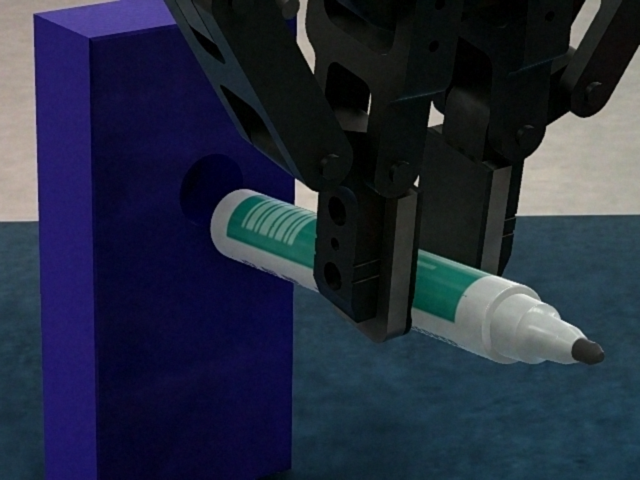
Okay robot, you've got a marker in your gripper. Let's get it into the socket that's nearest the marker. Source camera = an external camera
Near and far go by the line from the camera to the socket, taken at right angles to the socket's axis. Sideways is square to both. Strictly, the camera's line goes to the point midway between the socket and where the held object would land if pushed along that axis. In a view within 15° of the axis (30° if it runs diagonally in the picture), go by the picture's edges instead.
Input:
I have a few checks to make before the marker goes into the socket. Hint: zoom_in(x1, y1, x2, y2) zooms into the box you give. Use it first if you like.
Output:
zoom_in(120, 90, 320, 290)
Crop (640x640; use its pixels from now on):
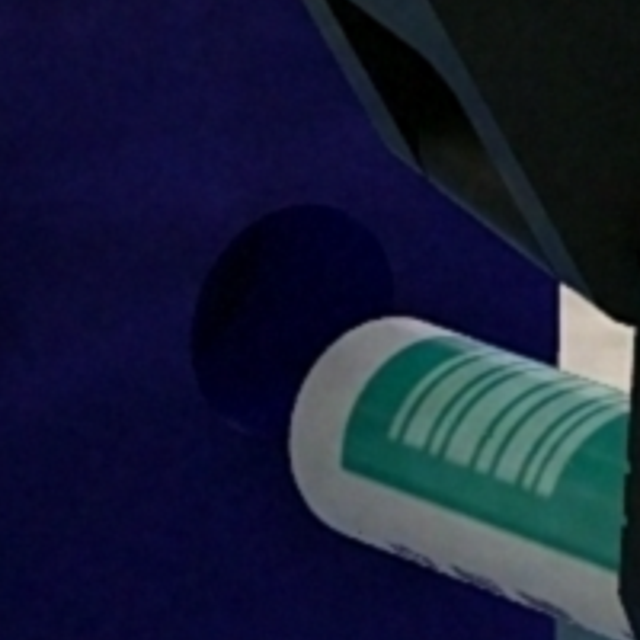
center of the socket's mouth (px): (293, 321)
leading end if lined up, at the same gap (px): (381, 365)
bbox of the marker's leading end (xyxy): [287, 315, 476, 537]
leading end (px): (382, 427)
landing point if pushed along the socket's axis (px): (294, 382)
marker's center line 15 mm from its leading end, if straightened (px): (495, 484)
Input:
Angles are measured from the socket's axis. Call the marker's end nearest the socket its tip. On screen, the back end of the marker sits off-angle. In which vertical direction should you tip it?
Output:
Down
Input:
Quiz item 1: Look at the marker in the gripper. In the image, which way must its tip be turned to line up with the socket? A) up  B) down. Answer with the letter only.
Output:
A
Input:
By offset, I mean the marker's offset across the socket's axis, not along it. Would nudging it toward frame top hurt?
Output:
No
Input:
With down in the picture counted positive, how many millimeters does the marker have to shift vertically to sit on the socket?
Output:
-4.2 mm
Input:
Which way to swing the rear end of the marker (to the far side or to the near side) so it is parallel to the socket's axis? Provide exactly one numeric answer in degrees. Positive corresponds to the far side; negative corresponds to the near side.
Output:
3
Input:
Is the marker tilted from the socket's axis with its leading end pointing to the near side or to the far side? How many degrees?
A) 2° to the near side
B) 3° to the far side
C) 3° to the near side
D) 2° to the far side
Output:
B
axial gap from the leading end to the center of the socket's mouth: 0.0121 m
